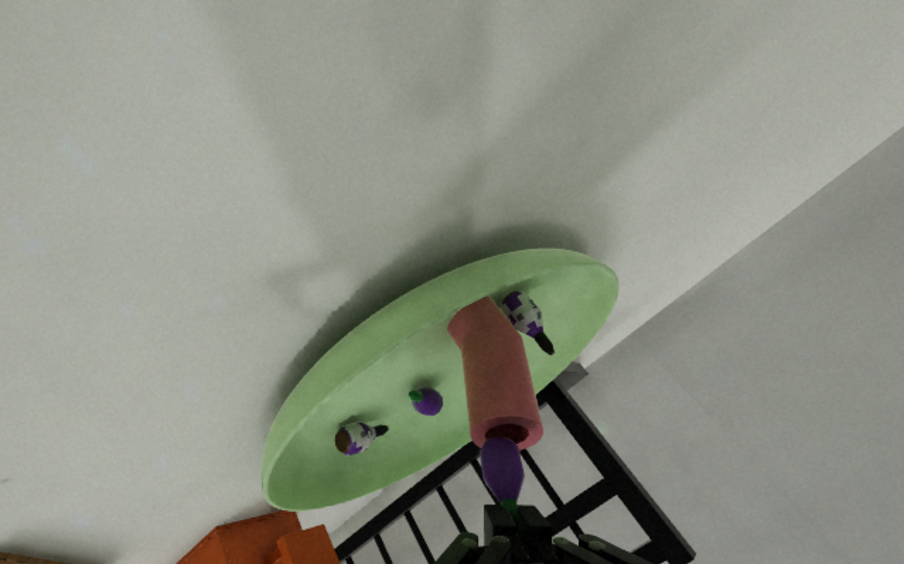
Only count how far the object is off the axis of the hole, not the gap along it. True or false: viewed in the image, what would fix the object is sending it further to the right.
True

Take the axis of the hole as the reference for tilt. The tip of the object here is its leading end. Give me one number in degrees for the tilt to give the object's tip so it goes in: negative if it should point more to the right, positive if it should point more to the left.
-2°
